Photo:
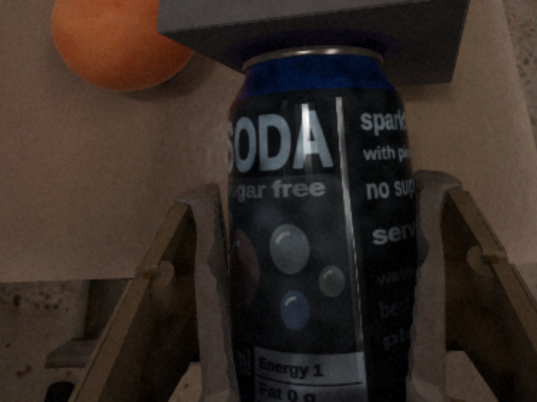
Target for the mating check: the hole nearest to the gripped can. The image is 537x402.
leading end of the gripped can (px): (312, 62)
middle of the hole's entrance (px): (313, 54)
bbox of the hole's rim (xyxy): [239, 33, 387, 70]
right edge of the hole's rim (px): (386, 51)
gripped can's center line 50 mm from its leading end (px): (321, 202)
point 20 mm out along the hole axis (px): (315, 104)
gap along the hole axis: 4.4 mm
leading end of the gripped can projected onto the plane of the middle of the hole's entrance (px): (311, 51)
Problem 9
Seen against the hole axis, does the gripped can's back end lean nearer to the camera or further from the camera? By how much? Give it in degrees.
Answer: further, 0.8°
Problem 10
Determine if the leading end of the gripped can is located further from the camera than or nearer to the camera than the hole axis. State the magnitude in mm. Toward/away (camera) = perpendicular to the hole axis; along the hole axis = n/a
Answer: Can't tell exactly from this view: probably between 9.0 mm nearer and 1.0 mm further. A closer look or another angle would help.
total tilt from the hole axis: 1.2°
